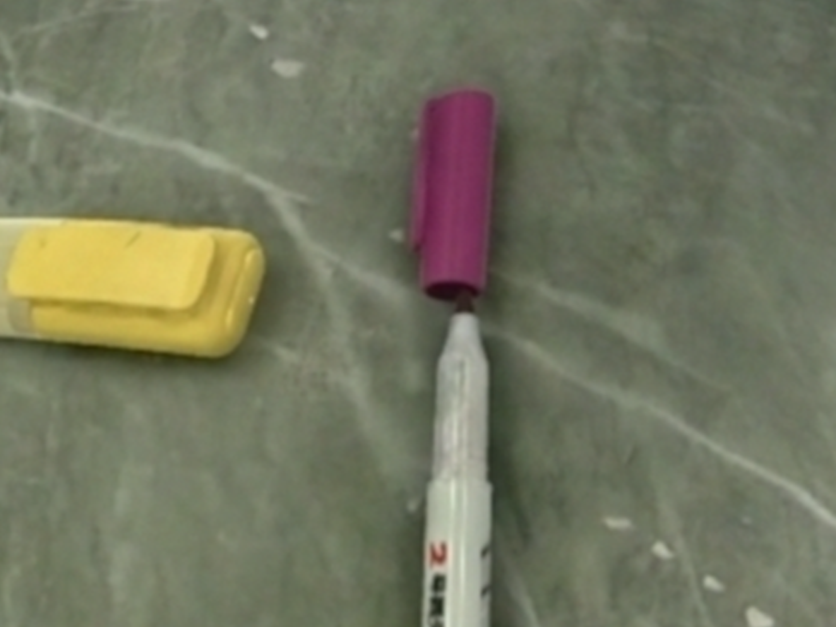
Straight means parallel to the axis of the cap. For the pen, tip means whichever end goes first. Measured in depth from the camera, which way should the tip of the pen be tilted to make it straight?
Toward the camera

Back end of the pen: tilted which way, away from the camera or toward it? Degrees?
Toward the camera, 4°

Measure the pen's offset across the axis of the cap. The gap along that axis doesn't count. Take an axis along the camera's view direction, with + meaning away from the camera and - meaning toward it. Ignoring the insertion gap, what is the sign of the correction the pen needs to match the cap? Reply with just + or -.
+

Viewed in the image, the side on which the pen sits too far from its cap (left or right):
Right

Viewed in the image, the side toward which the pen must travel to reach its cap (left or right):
Left
